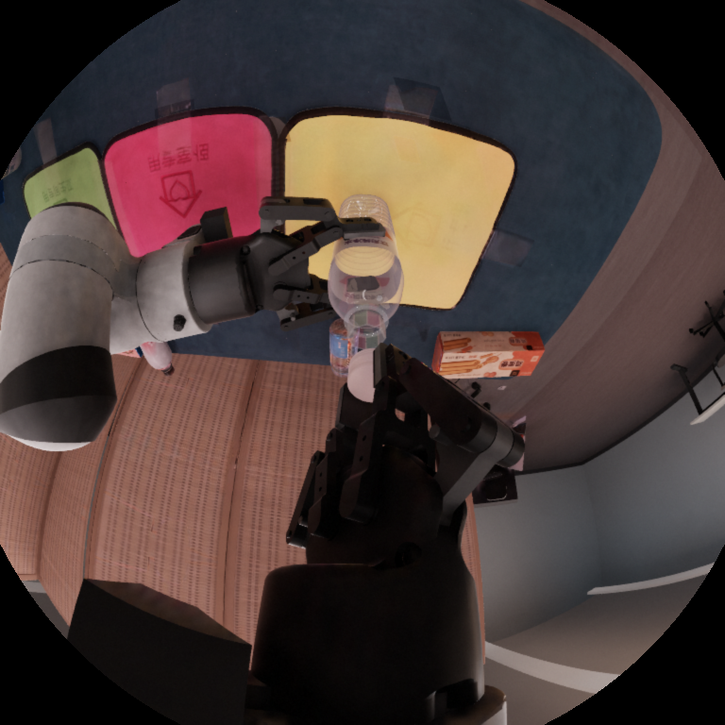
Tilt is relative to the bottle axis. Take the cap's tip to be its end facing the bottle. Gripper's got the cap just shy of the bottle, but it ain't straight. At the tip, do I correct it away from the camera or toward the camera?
Toward
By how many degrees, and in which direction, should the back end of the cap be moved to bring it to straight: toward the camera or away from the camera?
16°, away from the camera
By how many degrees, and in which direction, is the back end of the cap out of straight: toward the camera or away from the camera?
16°, toward the camera
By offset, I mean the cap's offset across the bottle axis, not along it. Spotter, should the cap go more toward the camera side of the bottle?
Yes
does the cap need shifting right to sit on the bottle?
no
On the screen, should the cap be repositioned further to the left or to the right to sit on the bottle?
It should be repositioned further to the left.
